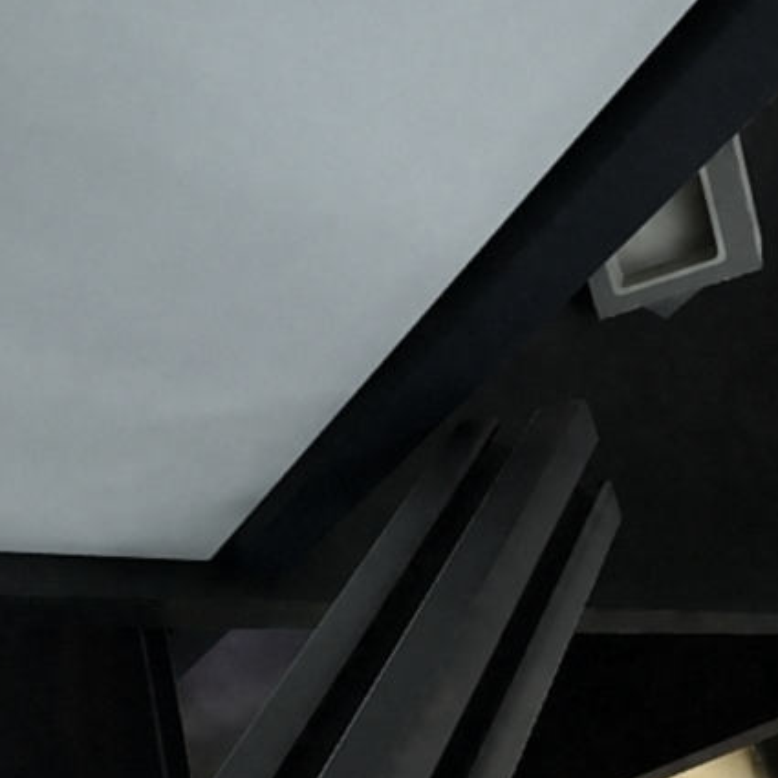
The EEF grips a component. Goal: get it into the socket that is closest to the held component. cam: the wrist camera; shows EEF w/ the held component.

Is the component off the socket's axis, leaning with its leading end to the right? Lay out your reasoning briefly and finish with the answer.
Leading end at [537, 473]
50 mm back along its center line: [445, 641]
If it were straight, that would be at [490, 633]
The difference has a component of 43.4 px to the left
At about 6.81 px/mm, that's 43.4 / 6.81 = 6.4 mm
Its back end leans asin(6.4 / 50) = 7° that way, so its leading end points to the right
Answer: yes

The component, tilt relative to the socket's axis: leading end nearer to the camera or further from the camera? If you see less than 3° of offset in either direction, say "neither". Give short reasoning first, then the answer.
Leading end at [537, 473]
50 mm back along its center line: [445, 641]
If it were straight, that would be at [490, 633]
The difference has a component of 19.6 px further from the camera
At about 5.39 px/mm, that's 19.6 / 5.39 = 3.6 mm
Its back end leans asin(3.6 / 50) = 4° that way, so its leading end points nearer to the camera
Answer: nearer

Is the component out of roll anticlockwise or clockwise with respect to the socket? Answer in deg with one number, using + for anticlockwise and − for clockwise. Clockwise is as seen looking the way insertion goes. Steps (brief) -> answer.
Across its leading end, its midline runs from [474, 484] to [605, 461]
Matched to the socket, that would run from [475, 485] to [604, 460]
So it's rolled about 1° clockwise
Answer: -1

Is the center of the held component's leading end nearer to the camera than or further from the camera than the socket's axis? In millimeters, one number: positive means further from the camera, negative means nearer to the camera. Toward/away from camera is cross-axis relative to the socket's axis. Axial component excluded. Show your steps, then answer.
Leading end at [537, 473], socket at [655, 226]
Gap along the axis ≈ 162.7 mm
Pushed straight in, it lands at [614, 209]
Its miss has a component of 9.9 px nearer to the camera
Scale that way ≈ 3.65 px/mm
Offset = 9.9 / 3.65 = 2.7 mm
Answer: -2.7

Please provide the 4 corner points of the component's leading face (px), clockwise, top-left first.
[452, 424], [585, 396], [623, 522], [495, 540]

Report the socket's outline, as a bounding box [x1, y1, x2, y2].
[591, 155, 720, 290]

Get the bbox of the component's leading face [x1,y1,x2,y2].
[452, 396, 623, 540]

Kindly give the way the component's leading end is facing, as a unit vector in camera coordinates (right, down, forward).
[0.42, -0.62, 0.66]

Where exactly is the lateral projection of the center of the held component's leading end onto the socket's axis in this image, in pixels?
[603, 500]
